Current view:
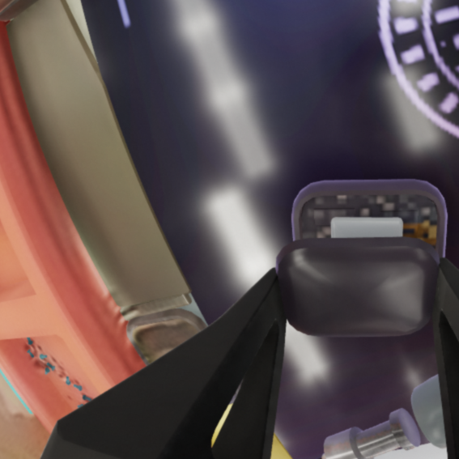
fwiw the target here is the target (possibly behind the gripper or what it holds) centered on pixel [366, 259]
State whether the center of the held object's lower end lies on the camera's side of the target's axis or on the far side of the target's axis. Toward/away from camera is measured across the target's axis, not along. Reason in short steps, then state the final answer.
Leading end at [358, 288], target at [366, 259]
Gap along the axis ≈ 7.9 mm
Pushed straight on, it lands at [358, 274]
Its miss has a component of 14.9 px away from the camera
Scale that way ≈ 3.05 px/mm
Offset = 14.9 / 3.05 = 4.9 mm
Final answer: Far side
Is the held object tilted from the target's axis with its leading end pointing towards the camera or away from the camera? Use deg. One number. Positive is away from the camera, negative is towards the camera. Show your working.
If it were straight, the held object would be seen about 31° from end-on
It's seen about 44° from end-on
Its tail end leans 44 - 31 = 13° away from the camera, so its leading end points towards the camera
Final answer: -13
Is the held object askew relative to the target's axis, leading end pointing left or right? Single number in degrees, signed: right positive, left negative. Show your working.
Leading end at [358, 288]
10 mm back along its center line: [358, 315]
If it were straight, that would be at [357, 308]
The difference has a component of 1.2 px right
At about 3.99 px/mm, that's 1.2 / 3.99 = 0.3 mm
Its tail end leans asin(0.3 / 10) = 2° that way, so its leading end points left
Final answer: -2
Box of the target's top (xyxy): [329, 219, 403, 295]
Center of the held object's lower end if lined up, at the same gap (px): [366, 273]
